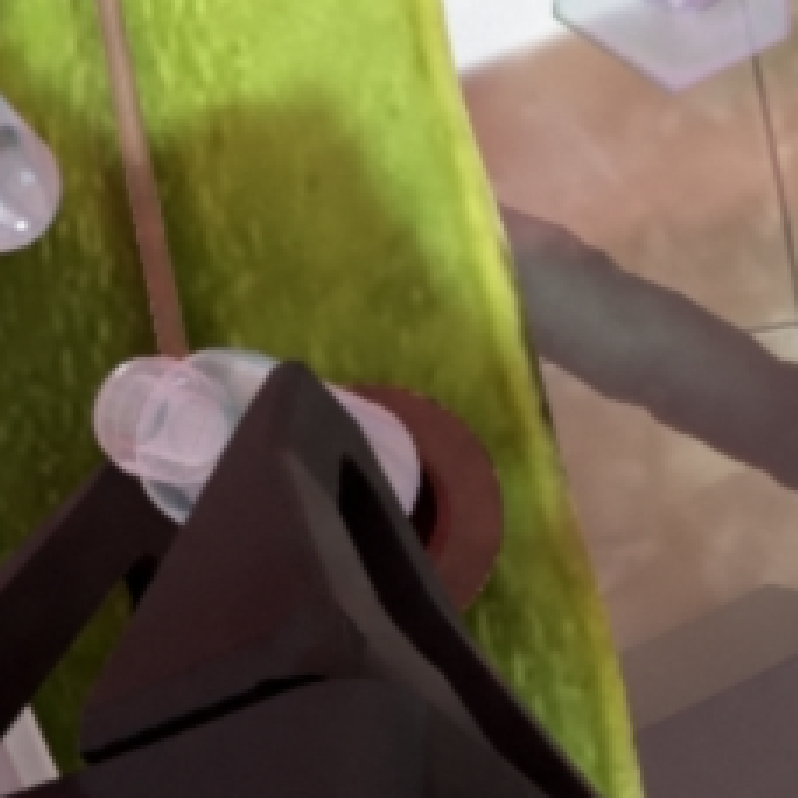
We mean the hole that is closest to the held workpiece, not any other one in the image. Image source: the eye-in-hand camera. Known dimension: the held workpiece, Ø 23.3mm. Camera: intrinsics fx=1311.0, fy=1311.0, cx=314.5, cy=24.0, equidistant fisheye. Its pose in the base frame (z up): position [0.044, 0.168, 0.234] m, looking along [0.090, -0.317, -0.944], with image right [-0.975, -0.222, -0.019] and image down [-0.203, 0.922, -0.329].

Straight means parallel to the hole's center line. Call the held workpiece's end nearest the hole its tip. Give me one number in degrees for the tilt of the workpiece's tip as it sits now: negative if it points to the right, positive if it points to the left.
-27.4°

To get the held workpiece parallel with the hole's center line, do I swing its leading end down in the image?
no

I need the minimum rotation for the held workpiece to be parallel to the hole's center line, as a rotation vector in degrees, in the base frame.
[-3, -29, 0]

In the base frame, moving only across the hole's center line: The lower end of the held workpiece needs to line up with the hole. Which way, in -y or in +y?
+y

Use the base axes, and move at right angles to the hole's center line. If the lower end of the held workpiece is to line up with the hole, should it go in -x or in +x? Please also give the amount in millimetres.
3.7 mm -x

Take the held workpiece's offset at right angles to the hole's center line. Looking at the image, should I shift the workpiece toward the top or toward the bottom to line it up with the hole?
Shift it toward the bottom of the image.

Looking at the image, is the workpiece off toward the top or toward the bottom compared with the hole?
It's off toward the top of the image.

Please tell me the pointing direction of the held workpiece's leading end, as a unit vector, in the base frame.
[-0.48, 0.05, -0.87]

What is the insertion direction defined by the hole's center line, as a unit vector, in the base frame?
[0.00, 0.00, -1.00]

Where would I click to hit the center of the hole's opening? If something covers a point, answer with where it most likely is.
[367, 517]

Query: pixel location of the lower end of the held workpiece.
[351, 481]

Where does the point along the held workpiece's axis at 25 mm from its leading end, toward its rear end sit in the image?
[261, 452]

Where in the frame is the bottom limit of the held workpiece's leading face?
[345, 558]

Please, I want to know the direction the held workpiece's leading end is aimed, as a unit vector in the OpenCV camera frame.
[0.48, 0.43, 0.76]

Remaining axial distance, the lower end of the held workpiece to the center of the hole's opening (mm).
Can't tell exactly from nearly end-on: probably 0 to 21 mm. A look from the side would help.

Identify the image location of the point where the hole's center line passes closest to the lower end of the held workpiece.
[368, 519]

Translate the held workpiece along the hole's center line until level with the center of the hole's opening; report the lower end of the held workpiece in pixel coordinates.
[350, 480]
